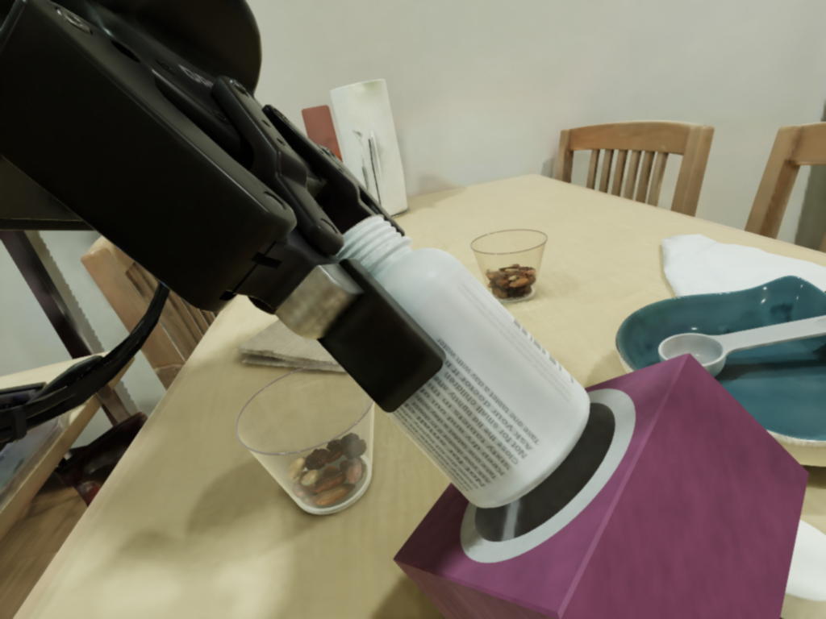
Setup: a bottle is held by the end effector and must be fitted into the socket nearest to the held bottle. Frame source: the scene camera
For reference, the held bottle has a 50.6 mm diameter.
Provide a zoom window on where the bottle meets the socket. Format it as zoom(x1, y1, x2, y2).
zoom(220, 179, 660, 619)
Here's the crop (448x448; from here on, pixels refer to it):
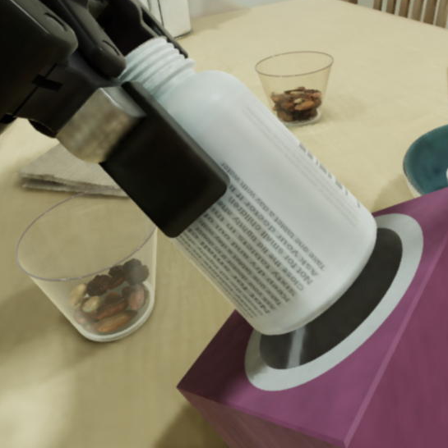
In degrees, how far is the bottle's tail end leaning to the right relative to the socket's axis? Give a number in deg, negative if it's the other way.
-1
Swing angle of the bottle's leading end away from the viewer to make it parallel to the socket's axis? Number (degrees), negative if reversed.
-1
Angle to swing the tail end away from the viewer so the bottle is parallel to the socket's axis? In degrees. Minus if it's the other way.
1
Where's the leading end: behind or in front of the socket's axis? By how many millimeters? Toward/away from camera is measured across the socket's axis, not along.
Behind, 8.0 mm
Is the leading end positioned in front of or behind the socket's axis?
Behind
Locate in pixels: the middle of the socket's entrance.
(325, 292)
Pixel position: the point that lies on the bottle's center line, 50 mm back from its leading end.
(205, 159)
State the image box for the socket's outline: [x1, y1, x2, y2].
[260, 227, 402, 368]
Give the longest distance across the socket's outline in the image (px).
185 px
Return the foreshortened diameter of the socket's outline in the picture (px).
78 px
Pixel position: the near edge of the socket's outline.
(358, 327)
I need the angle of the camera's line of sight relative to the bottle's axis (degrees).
69°
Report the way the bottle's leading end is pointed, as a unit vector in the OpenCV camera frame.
[0.70, 0.72, -0.04]
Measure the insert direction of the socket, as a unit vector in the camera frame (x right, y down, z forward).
[0.69, 0.72, -0.06]
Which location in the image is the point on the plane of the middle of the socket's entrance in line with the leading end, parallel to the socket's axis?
(322, 280)
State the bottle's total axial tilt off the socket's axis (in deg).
1°
